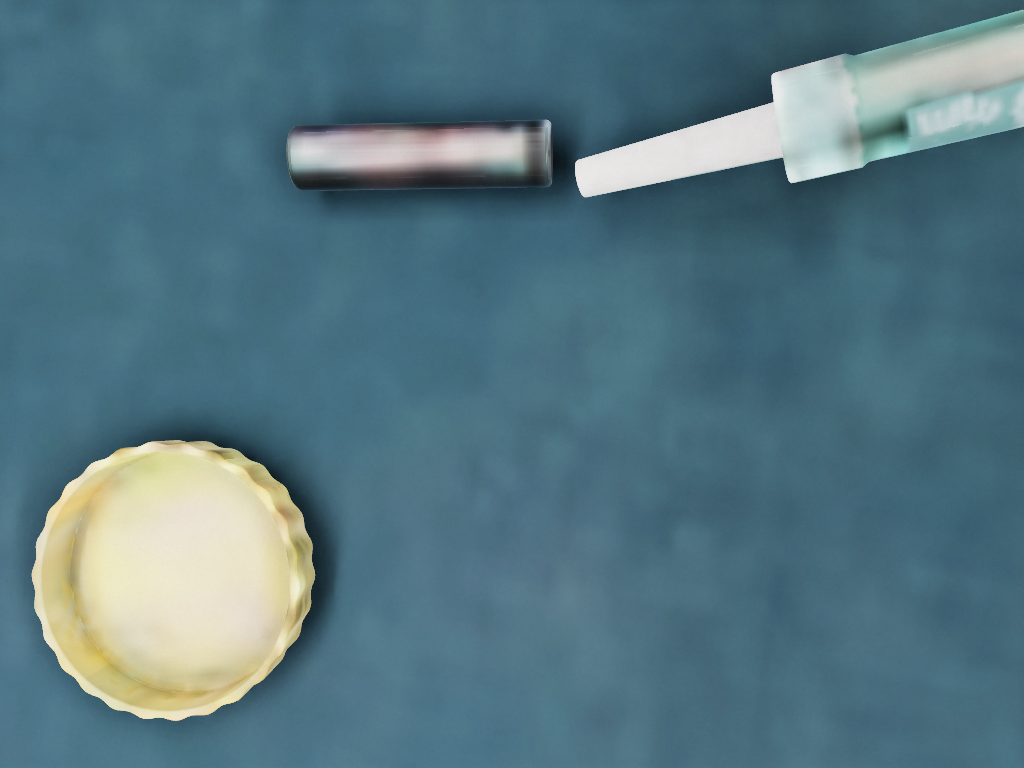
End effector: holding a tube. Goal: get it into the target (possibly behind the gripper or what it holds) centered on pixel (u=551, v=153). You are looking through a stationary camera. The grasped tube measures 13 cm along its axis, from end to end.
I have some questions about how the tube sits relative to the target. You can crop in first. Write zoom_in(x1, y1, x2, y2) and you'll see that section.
zoom_in(510, 10, 800, 300)
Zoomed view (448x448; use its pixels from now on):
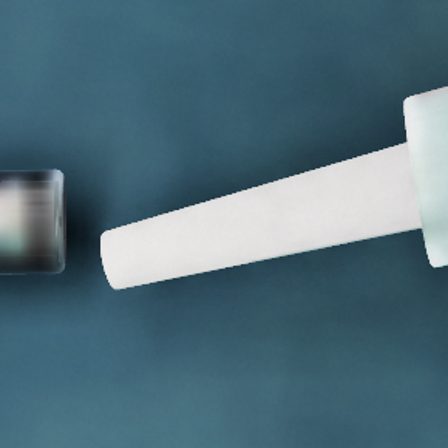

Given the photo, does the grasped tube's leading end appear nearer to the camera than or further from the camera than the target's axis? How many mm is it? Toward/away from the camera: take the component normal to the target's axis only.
Can't tell exactly from this view: probably between 14 mm nearer and 4 mm further. I'd look again from closer, or from another side.

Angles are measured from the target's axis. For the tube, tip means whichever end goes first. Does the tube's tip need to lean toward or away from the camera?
It needs to lean toward the camera.

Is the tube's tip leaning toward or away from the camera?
It's leaning away from the camera.

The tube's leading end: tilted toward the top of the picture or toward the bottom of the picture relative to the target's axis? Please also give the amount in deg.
13 deg down
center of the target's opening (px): [64, 222]
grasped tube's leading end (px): [109, 261]
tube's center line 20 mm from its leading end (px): [303, 213]
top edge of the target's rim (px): [64, 177]
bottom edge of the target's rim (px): [64, 265]
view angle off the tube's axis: 75 deg
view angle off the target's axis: 88 deg
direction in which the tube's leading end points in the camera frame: [-0.91, 0.14, 0.38]
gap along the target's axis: 5 mm
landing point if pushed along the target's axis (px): [61, 261]
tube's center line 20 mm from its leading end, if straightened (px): [306, 257]
